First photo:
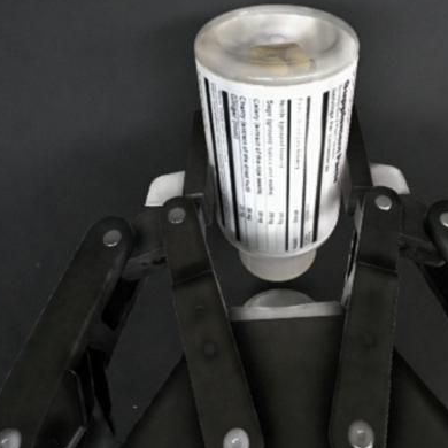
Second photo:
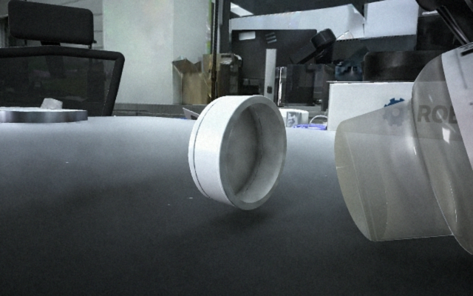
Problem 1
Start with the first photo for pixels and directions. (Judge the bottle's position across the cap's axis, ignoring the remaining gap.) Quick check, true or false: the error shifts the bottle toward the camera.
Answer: False

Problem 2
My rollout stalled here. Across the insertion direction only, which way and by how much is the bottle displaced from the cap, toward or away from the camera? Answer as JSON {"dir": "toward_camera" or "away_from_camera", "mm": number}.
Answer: {"dir": "away_from_camera", "mm": 3.2}

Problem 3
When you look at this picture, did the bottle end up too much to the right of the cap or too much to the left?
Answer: left

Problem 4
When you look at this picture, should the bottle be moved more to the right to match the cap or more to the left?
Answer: right

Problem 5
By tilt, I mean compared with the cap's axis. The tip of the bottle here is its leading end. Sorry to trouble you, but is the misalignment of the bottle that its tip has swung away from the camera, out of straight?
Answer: Yes
